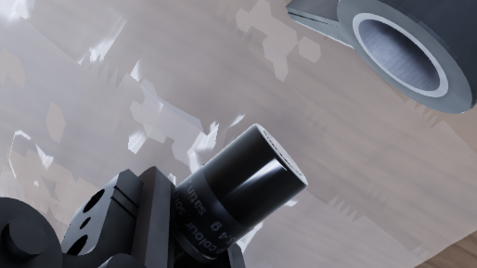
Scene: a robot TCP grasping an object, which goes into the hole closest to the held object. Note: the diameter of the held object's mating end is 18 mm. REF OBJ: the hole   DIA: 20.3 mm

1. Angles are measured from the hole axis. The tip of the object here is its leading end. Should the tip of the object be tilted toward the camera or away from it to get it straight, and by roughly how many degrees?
Away from the camera, 7.2°

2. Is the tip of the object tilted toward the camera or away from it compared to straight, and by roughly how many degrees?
Toward the camera, 7.2°

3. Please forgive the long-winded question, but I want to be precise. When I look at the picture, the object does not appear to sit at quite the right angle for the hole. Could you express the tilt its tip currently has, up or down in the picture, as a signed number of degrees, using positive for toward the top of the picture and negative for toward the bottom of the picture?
-2.8°

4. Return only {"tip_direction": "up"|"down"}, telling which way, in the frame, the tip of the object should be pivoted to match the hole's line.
{"tip_direction": "up"}

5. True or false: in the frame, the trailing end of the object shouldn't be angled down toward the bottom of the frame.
False

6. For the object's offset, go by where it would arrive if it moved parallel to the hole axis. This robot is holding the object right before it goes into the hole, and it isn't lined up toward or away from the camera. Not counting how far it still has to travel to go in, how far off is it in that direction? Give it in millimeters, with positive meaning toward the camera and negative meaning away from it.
-3.7 mm

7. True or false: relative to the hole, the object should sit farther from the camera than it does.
False
